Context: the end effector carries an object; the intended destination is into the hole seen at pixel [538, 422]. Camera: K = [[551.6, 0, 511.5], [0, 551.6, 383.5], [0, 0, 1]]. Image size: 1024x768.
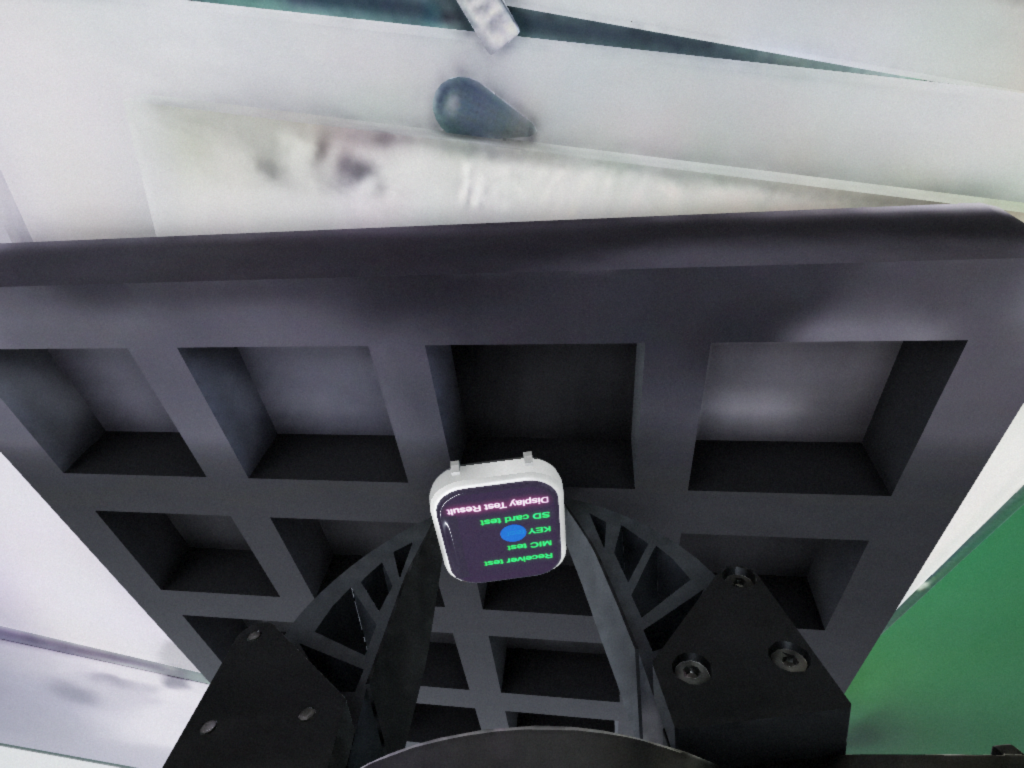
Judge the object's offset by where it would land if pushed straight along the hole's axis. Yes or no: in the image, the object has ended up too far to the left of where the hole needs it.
Yes
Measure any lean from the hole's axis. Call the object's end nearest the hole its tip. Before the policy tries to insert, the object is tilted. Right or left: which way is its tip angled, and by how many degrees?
Left, 12 degrees
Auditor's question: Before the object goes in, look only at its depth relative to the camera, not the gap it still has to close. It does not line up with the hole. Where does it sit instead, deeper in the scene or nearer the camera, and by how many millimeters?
Deeper in the scene, 27 mm
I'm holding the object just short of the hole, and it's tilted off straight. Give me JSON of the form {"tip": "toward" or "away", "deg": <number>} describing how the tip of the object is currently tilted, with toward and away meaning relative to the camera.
{"tip": "away", "deg": 3}
